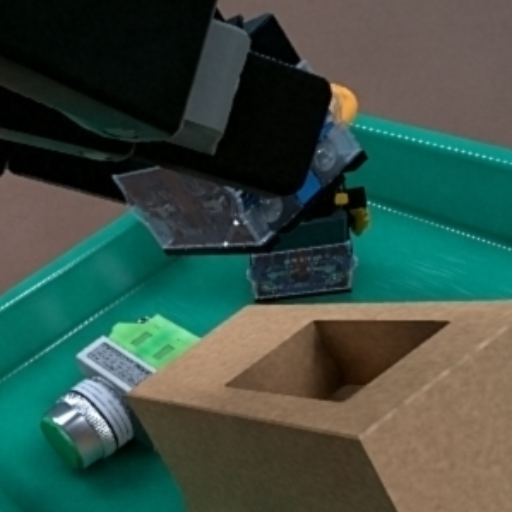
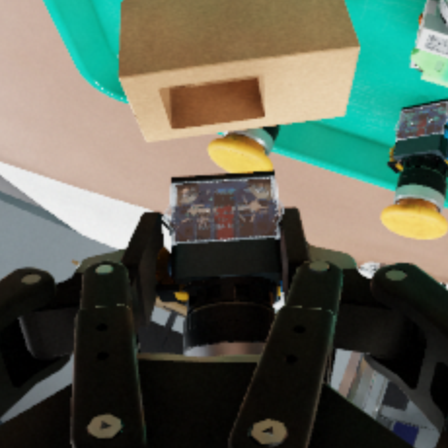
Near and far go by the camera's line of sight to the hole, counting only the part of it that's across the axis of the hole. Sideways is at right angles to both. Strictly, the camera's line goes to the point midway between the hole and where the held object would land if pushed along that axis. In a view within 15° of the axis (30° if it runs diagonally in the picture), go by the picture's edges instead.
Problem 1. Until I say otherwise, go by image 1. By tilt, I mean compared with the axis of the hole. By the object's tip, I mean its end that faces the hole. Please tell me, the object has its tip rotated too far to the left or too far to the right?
Too far to the right.

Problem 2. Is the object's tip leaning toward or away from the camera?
It's leaning away from the camera.

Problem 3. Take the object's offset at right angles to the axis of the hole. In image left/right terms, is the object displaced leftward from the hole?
No
